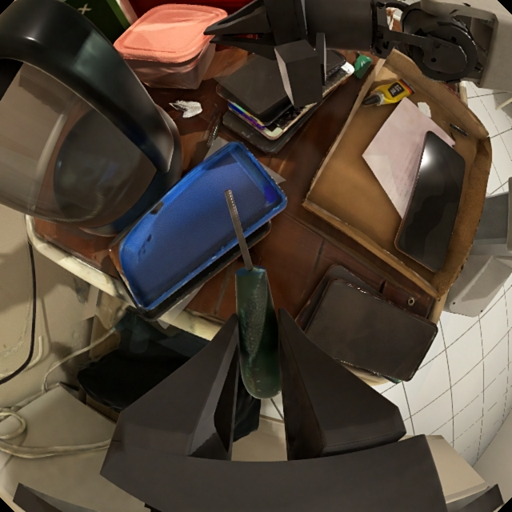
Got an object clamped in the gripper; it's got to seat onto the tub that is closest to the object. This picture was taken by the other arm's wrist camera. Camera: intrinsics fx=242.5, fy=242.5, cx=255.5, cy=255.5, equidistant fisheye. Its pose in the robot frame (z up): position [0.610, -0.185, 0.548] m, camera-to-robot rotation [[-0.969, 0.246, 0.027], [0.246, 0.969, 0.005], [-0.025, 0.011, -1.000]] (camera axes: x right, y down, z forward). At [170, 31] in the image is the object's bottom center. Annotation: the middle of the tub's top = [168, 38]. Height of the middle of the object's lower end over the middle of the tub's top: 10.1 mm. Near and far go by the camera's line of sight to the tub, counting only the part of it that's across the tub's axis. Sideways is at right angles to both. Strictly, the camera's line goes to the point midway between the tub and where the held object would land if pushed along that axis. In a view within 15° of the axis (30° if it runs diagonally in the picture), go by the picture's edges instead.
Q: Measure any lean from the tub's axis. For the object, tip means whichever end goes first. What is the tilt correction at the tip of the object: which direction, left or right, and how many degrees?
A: Right, 6°
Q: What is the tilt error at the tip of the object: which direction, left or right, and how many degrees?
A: Left, 6°
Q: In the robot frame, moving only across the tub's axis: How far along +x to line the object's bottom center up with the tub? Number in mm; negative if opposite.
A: 5.5
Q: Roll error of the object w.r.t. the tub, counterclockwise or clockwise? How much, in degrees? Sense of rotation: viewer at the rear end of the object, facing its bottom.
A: Clockwise, 8°
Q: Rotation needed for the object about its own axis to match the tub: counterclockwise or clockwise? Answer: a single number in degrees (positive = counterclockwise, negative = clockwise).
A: 8
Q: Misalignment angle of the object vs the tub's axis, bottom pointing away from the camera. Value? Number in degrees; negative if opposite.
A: -1
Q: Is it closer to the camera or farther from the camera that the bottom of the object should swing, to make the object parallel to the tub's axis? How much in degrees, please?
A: Farther, 1°
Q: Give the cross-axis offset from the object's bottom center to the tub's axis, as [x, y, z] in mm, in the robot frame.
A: [5.5, 0.6, 0.0]
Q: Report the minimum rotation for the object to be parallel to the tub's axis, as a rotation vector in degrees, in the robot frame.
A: [-2, 6, 0]
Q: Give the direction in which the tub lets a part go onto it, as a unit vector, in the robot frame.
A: [0.00, 0.00, -1.00]
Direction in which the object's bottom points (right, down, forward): [-0.07, 0.04, 1.00]
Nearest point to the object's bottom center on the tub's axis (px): [165, 33]
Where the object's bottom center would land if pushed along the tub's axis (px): [172, 37]
